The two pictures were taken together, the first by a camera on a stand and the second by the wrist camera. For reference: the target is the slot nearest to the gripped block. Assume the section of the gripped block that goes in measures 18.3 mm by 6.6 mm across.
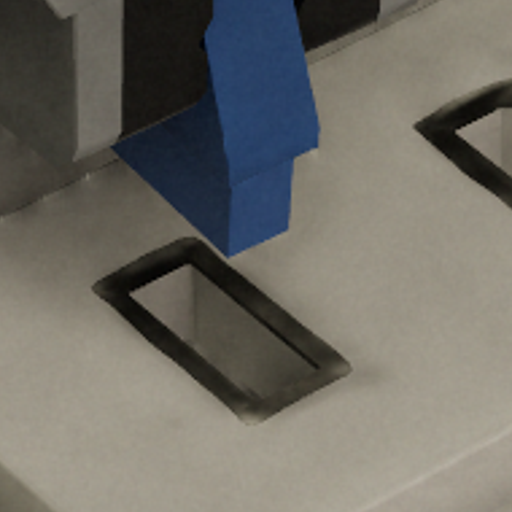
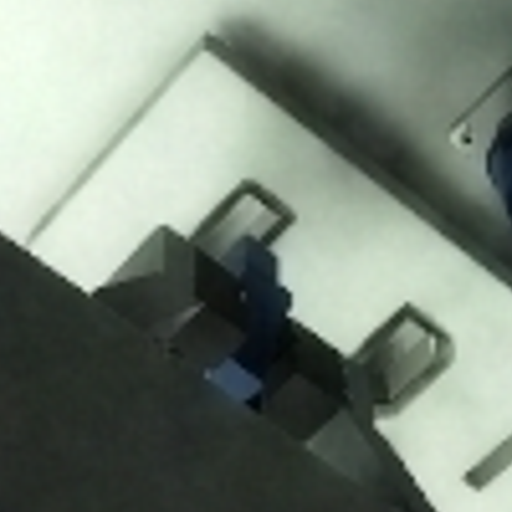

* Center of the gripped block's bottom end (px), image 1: [195, 185]
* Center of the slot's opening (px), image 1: [222, 328]
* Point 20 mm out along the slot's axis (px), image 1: [219, 152]
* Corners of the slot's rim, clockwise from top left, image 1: [122, 290], [189, 255], [323, 368], [255, 403]
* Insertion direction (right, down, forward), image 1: [-0.01, 0.79, 0.62]
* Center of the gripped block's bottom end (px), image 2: [224, 281]
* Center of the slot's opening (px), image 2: [227, 244]
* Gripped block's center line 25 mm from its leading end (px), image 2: [217, 382]
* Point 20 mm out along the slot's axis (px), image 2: [224, 306]
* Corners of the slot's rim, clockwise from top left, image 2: [247, 192], [281, 218], [208, 294], [174, 269]
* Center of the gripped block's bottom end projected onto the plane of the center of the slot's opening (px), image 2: [226, 232]
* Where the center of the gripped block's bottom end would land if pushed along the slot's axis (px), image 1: [198, 326]
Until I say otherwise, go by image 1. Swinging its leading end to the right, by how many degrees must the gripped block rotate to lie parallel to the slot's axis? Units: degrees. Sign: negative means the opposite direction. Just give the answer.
3
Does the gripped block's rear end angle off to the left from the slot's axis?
No
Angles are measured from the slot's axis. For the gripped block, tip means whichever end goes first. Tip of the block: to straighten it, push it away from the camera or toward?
Toward
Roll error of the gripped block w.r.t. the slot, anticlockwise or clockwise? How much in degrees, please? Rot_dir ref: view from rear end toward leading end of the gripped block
Clockwise, 1°
